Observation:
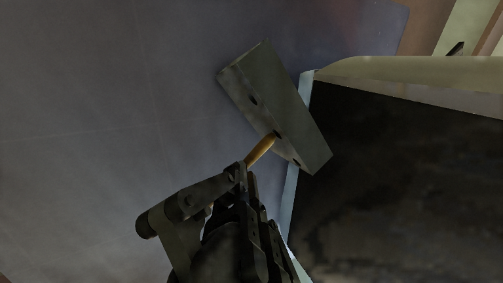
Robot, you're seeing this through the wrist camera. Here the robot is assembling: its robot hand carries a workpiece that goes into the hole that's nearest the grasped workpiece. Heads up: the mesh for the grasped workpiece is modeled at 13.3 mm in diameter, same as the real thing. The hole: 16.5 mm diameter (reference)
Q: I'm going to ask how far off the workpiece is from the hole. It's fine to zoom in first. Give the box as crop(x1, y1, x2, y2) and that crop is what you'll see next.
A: crop(220, 100, 320, 200)
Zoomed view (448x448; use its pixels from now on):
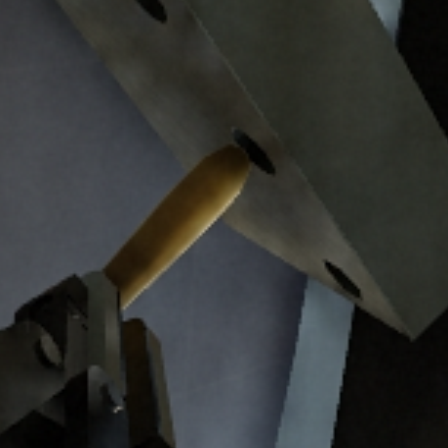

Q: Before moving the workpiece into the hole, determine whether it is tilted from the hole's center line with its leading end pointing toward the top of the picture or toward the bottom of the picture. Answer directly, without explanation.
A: up

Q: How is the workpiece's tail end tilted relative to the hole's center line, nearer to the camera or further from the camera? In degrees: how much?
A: nearer, 12.4°

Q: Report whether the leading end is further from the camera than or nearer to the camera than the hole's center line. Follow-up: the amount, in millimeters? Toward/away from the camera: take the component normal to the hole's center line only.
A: Can't tell exactly from this view: somewhere between 8 mm nearer and 5 mm further. I'd look again from closer, or from another side.

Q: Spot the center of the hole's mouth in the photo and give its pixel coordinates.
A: [253, 152]

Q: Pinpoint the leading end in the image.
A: [242, 152]

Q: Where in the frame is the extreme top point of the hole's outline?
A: [231, 128]

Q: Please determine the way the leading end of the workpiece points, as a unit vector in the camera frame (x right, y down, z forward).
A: [0.67, -0.67, 0.33]

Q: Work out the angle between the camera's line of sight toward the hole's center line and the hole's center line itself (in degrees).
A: 75.5°

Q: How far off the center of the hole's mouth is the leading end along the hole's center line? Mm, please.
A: 2 mm

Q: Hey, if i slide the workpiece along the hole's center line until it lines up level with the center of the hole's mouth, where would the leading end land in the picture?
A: [248, 146]
